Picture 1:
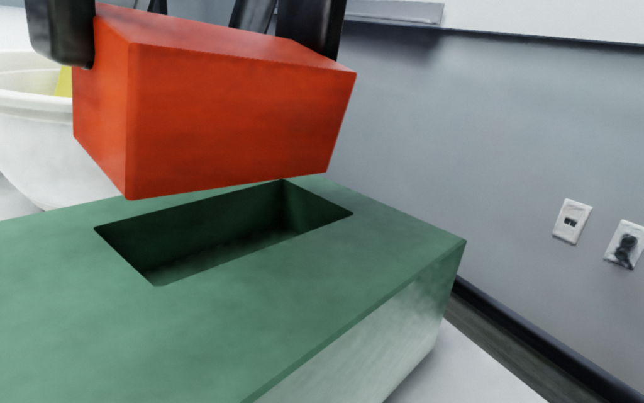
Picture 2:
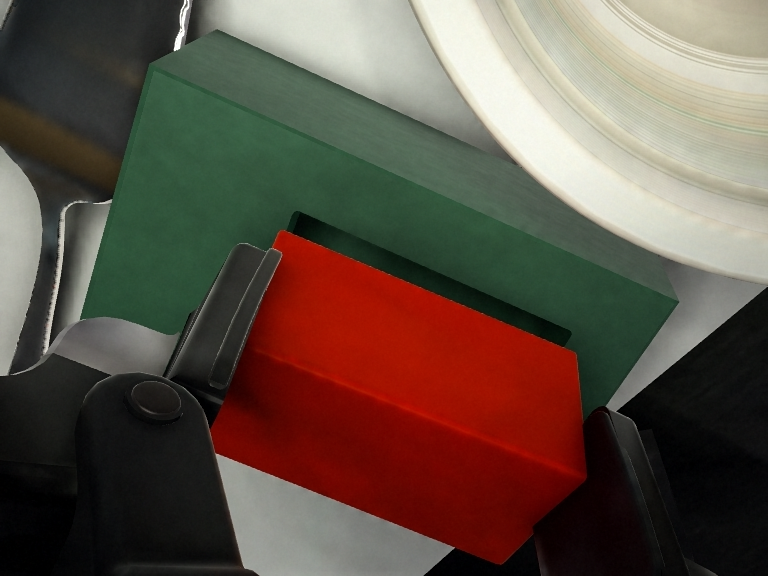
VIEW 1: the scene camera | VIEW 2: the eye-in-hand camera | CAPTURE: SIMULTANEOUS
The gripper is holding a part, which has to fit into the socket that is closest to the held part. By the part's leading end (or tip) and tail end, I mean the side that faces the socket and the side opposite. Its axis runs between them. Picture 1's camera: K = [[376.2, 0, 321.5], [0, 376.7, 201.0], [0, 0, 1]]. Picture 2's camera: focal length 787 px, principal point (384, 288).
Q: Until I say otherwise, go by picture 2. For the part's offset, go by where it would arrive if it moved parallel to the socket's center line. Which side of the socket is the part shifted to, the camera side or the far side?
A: The camera side, 7.6 mm.
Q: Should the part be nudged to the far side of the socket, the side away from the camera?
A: Yes
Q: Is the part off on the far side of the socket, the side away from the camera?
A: No
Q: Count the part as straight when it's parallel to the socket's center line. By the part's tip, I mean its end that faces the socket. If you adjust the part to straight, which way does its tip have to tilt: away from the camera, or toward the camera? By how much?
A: Away from the camera, 12 degrees
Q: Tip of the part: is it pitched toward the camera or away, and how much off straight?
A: Toward, 12°
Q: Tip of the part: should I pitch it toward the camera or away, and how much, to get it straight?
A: Away, 12°
